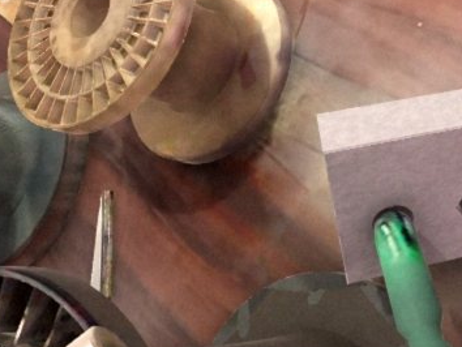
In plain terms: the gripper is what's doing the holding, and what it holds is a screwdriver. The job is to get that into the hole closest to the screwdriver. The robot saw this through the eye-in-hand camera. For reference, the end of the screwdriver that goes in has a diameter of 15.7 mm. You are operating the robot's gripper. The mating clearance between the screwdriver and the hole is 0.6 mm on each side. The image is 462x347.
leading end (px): (391,221)
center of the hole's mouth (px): (393,221)
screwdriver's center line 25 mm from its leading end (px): (405,268)
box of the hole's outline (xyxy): [371, 205, 414, 237]
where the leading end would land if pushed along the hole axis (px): (390,216)
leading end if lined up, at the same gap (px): (394,225)
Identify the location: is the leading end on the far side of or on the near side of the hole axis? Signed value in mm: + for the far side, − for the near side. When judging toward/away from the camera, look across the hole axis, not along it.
-3
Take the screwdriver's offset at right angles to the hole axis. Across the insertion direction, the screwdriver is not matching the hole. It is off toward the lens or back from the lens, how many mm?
Toward the lens, 3 mm.
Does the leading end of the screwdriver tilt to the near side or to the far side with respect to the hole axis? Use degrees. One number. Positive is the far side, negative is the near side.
1
